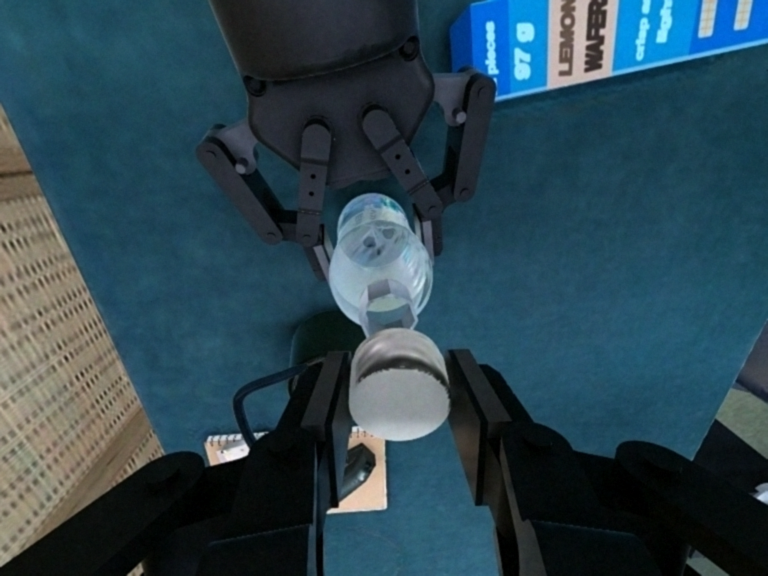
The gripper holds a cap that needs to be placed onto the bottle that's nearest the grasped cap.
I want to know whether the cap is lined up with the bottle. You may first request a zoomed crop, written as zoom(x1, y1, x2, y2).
zoom(320, 260, 510, 450)
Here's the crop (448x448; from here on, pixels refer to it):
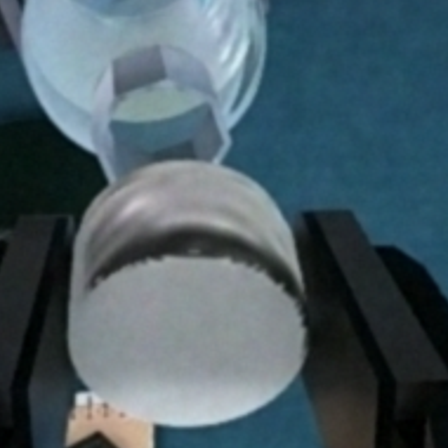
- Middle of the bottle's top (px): [162, 142]
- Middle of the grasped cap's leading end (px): [181, 245]
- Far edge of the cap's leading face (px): [195, 322]
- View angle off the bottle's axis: 31.3°

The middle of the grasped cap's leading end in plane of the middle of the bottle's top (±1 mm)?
No
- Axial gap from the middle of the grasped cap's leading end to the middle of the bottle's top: 31.5 mm
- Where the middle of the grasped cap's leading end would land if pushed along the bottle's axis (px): [162, 135]
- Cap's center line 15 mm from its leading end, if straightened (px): [194, 321]

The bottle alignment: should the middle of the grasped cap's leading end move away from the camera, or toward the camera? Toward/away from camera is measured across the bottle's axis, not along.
Away

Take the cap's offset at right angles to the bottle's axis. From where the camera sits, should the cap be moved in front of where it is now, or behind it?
behind

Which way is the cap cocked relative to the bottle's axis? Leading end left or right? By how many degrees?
Right, 3.5°
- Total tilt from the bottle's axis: 3.6°
